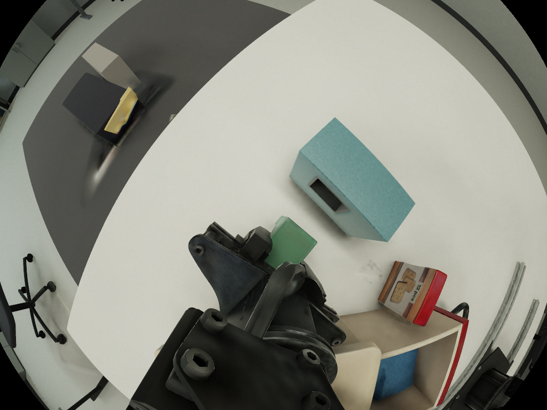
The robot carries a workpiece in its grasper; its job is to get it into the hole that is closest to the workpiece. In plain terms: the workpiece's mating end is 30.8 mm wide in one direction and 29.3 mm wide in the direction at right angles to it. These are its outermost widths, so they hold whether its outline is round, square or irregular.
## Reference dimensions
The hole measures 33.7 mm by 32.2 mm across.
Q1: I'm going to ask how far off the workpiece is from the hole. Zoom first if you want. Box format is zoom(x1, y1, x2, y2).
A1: zoom(250, 120, 420, 290)
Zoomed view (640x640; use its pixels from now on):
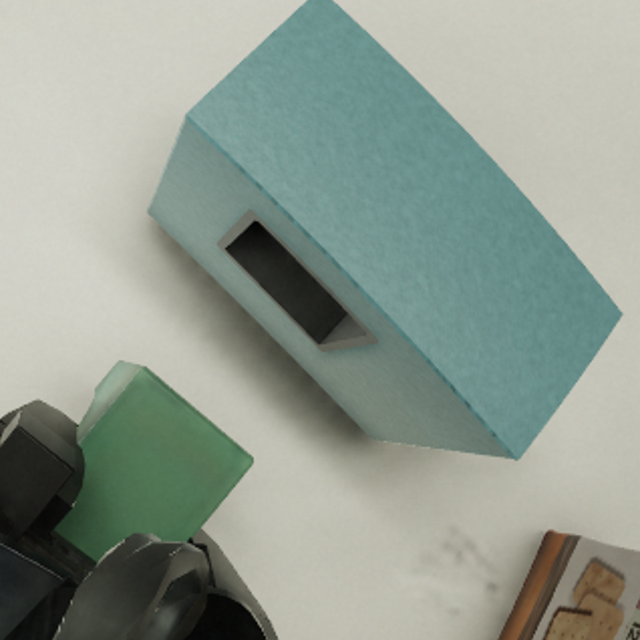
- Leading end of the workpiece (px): (184, 405)
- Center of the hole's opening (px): (290, 288)
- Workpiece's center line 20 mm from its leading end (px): (122, 481)
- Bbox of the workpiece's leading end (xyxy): [119, 357, 258, 460]
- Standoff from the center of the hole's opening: 34.8 mm
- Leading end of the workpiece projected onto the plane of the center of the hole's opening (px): (297, 287)
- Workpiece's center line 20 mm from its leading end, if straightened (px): (115, 475)
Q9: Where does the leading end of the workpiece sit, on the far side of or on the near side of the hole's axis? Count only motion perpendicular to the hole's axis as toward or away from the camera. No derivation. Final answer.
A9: Near side
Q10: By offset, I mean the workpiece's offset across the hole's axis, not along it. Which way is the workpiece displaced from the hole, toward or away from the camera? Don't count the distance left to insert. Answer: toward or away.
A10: toward
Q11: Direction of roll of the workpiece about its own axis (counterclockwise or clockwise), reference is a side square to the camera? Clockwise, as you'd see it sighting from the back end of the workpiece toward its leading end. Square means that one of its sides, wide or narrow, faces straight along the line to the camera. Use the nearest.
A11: Clockwise
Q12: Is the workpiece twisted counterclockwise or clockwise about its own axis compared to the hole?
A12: Clockwise
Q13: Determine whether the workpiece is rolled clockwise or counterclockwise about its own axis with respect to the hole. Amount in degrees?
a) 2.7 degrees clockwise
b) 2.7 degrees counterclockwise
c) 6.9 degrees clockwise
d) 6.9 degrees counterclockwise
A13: c
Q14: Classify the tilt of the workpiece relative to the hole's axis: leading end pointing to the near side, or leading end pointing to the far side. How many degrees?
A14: 0.7 degrees to the near side
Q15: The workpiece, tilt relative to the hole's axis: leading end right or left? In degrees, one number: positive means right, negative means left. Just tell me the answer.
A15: -5.2
